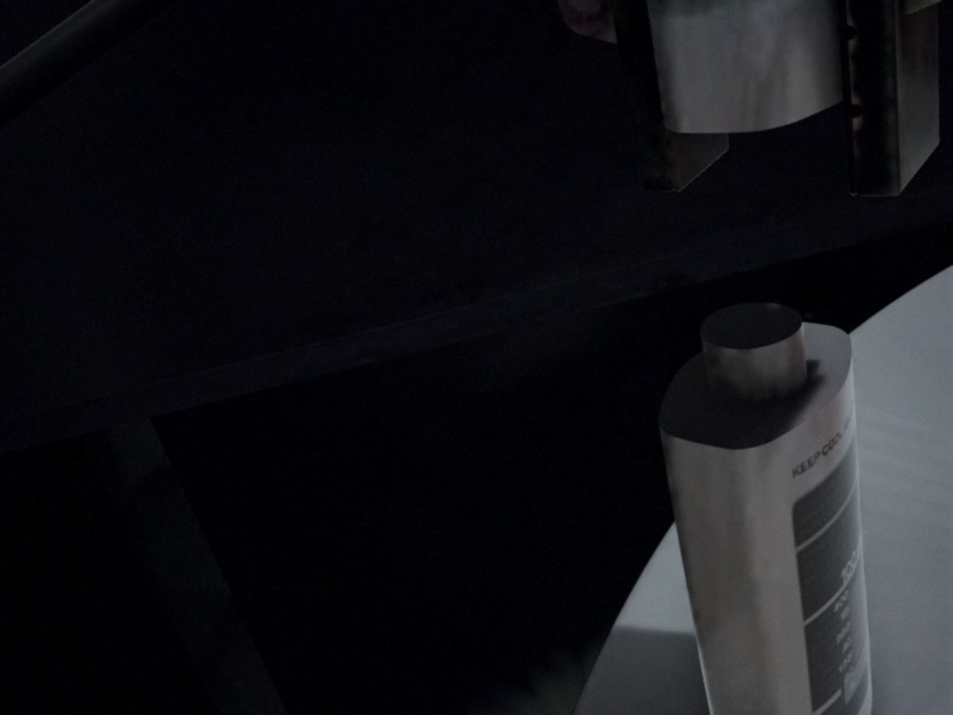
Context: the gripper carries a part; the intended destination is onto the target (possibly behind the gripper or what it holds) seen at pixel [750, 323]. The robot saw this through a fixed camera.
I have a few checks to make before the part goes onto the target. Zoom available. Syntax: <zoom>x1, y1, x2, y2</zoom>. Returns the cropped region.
<zoom>363, 0, 953, 590</zoom>
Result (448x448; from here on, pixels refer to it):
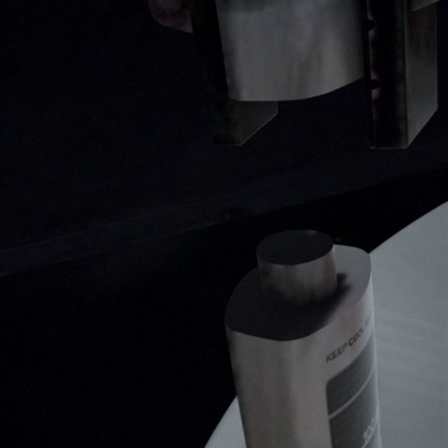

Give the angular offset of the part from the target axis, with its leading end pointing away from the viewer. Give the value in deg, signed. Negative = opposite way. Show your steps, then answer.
Leading end at (316, 63)
10 mm back along its center line: (312, 15)
If it were straight, that would be at (312, 15)
The difference has a component of 0.0 px toward the viewer
At about 1.0 px/mm, that's 0.0 / 1.0 = 0.0 mm
Its tail end leans asin(0.0 / 10) = 0° that way
So: 0

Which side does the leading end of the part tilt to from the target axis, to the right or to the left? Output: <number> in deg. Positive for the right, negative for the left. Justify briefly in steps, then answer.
Leading end at (316, 63)
10 mm back along its center line: (312, 15)
If it were straight, that would be at (312, 15)
The difference has a component of 0.3 px to the left
At about 5.18 px/mm, that's 0.3 / 5.18 = 0.1 mm
Its tail end leans asin(0.1 / 10) = 1° that way, so its leading end points to the right
So: +1

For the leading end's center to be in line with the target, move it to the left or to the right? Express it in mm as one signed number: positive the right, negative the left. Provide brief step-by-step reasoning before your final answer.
Leading end at (316, 63), target at (294, 245)
Gap along the axis ≈ 42.2 mm
Pushed straight on, it lands at (330, 238)
Its miss has a component of 37.0 px to the right
Scale that way ≈ 4.37 px/mm
Offset = 37.0 / 4.37 = 8.5 mm
So: -8.5
